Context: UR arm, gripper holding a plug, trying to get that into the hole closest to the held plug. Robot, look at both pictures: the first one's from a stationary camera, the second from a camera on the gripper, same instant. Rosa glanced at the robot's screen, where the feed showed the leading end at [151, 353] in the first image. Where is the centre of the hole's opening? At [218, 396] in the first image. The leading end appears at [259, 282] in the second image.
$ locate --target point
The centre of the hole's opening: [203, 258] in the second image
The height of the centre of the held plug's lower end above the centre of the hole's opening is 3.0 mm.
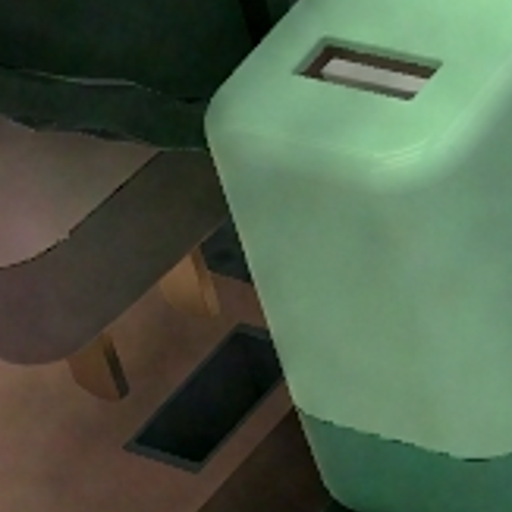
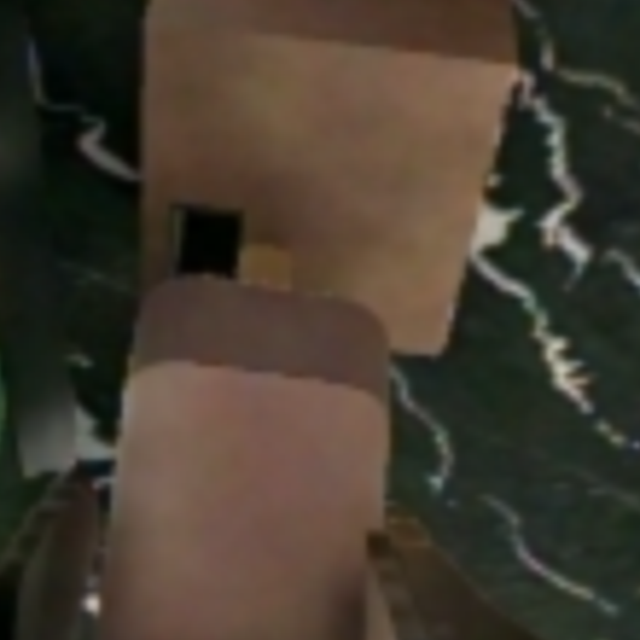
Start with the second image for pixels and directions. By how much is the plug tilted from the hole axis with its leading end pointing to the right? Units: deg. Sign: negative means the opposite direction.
-1

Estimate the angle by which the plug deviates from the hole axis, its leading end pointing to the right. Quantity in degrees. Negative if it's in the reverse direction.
-1

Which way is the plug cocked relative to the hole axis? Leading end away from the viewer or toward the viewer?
toward

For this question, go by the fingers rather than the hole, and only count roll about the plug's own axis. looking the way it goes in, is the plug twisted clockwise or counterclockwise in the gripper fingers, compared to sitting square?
clockwise

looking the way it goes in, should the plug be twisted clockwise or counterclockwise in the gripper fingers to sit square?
counterclockwise

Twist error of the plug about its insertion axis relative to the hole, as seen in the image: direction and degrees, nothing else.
clockwise 4°

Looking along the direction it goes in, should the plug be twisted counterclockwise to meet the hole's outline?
Yes.

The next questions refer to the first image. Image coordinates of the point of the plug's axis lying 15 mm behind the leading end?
[105, 229]

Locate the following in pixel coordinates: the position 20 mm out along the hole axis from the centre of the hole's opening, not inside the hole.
[157, 235]

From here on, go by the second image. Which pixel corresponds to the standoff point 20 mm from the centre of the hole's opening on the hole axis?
[184, 382]

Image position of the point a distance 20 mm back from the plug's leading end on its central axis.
[246, 414]

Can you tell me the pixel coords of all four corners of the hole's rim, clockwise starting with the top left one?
[173, 209], [239, 216], [232, 303], [170, 296]

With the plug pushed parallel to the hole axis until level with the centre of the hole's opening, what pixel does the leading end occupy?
[261, 265]

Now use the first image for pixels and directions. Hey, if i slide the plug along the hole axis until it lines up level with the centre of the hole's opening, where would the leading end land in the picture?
[160, 376]

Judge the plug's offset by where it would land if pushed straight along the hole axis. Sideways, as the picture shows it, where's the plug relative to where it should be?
Too far left

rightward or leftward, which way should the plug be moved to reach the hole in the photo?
rightward
